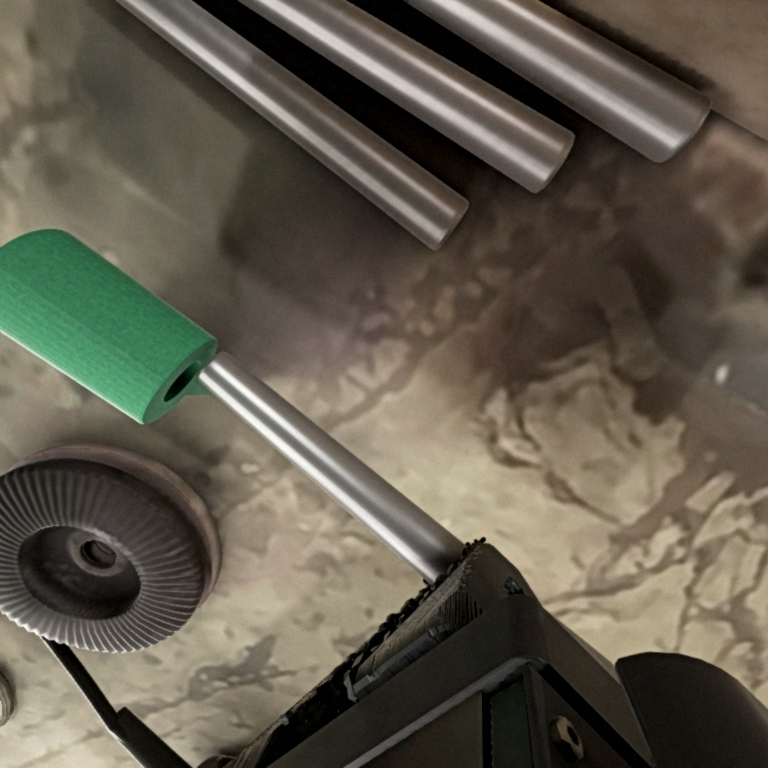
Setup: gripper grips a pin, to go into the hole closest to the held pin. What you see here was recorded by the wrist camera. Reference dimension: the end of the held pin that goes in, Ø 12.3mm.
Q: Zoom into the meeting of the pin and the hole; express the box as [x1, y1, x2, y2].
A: [120, 230, 370, 480]
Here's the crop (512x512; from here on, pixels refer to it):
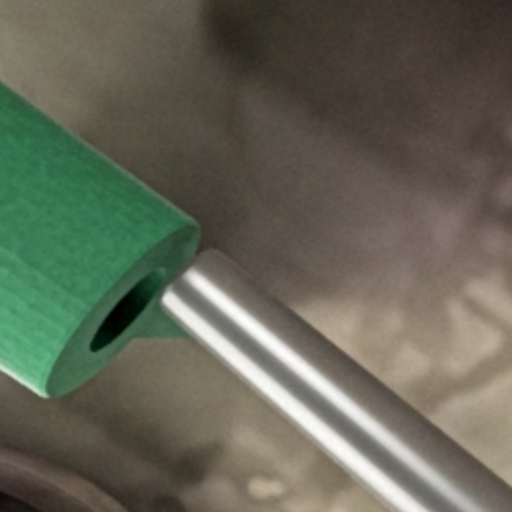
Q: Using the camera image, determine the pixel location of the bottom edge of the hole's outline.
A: [92, 352]
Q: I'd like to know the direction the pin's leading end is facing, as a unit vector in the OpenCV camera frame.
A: [-0.74, -0.66, -0.11]
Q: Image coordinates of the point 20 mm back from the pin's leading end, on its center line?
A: [302, 373]
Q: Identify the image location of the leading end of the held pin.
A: [185, 274]
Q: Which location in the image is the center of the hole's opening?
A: [128, 309]
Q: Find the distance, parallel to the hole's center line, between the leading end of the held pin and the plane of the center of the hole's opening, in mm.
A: 3.3 mm
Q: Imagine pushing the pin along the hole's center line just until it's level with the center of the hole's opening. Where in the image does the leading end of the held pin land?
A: [163, 259]
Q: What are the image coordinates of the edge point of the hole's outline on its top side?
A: [163, 268]
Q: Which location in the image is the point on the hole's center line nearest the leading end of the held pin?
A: [150, 324]
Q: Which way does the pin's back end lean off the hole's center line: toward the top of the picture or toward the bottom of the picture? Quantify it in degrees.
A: down, 5°
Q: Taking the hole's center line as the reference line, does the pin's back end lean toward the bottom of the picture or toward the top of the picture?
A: down
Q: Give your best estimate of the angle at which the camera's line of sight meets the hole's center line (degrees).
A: 77°
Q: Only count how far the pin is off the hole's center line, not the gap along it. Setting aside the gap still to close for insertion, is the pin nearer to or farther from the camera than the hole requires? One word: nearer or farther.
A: nearer
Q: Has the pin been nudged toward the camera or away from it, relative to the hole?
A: Toward it
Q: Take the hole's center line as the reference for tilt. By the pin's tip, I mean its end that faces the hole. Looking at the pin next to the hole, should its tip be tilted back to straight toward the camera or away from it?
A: Its tip should be tilted back toward the camera.
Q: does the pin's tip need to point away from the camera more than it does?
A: no
